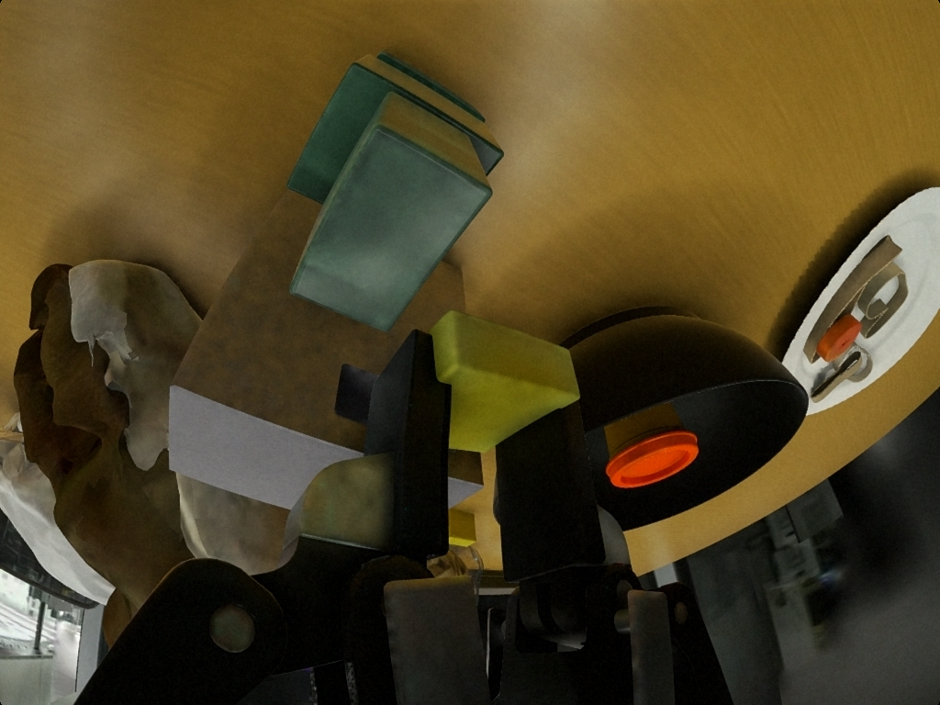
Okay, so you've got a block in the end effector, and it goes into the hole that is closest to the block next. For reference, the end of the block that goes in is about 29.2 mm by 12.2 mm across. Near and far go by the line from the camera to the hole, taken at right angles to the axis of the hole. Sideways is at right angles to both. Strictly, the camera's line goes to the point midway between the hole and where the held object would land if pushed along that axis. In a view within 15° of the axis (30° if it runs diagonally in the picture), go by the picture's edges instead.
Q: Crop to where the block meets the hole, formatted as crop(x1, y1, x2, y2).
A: crop(270, 260, 550, 540)
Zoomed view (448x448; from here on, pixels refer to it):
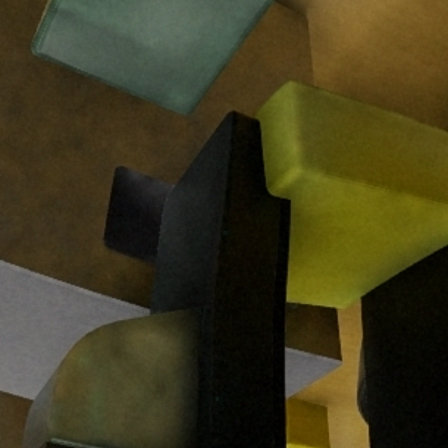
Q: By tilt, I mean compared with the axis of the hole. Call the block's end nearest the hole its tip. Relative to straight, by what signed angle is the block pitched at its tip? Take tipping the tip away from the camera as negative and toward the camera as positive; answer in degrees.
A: -8°
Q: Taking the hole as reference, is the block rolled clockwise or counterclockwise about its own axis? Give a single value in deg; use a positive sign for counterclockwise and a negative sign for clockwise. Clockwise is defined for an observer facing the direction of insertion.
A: 7
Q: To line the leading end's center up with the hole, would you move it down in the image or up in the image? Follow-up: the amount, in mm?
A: up, 8.1 mm
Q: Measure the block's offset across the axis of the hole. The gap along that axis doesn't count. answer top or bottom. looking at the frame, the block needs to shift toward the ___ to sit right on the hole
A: top
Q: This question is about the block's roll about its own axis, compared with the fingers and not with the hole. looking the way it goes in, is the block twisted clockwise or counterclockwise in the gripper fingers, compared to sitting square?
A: counterclockwise
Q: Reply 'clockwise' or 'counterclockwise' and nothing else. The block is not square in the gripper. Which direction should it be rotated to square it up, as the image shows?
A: clockwise
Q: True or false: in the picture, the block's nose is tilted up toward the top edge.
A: True
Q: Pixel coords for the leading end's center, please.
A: [259, 264]
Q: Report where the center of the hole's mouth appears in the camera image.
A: [208, 238]
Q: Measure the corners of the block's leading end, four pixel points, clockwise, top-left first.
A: [169, 209], [335, 242], [343, 311], [168, 288]
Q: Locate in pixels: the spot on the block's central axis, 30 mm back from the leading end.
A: [387, 163]
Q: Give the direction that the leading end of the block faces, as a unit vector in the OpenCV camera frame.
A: [-0.54, 0.50, 0.67]
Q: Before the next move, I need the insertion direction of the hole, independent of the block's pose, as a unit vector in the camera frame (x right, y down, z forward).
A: [-0.58, 0.59, 0.56]
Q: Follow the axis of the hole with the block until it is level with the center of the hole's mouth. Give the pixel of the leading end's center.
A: [243, 279]
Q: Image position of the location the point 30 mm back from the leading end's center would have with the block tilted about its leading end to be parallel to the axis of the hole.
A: [394, 140]
